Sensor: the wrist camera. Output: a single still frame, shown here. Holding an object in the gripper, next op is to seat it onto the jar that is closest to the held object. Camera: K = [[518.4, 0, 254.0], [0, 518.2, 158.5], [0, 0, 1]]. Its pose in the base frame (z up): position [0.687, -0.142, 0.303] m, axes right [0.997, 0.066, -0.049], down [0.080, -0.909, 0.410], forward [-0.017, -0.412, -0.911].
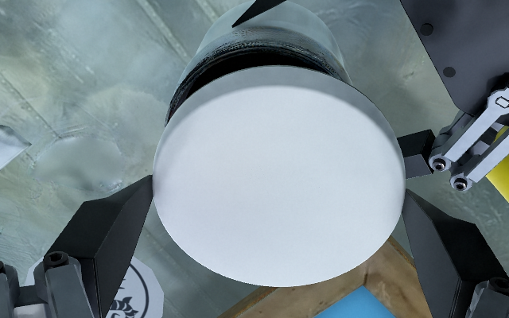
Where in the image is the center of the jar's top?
(261, 146)

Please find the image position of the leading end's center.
(277, 178)

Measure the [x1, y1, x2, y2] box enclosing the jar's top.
[164, 49, 360, 230]

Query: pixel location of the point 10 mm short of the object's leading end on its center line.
(276, 195)

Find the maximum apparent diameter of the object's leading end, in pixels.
245 px

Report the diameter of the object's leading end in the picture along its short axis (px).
201 px

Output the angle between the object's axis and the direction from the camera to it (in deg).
35°

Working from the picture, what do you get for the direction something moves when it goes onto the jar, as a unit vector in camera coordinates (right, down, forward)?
[0.05, -0.41, 0.91]

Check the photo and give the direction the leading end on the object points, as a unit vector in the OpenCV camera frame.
[0.06, -0.54, 0.84]

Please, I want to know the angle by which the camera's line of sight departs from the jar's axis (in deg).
23°

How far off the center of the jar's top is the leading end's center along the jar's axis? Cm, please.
3.9 cm

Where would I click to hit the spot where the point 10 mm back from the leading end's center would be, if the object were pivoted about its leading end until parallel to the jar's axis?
(277, 191)

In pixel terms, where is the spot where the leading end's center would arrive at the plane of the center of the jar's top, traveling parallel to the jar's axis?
(278, 138)

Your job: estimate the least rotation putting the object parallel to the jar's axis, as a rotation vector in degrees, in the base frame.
[-9, 0, 0]

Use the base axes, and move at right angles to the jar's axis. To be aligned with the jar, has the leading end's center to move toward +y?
No

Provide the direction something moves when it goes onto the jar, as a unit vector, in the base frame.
[0.00, 0.00, -1.00]

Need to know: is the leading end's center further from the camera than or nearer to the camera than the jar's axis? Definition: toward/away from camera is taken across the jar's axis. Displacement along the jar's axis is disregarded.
Nearer

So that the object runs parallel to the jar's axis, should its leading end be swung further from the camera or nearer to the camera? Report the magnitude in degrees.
Further, 9°
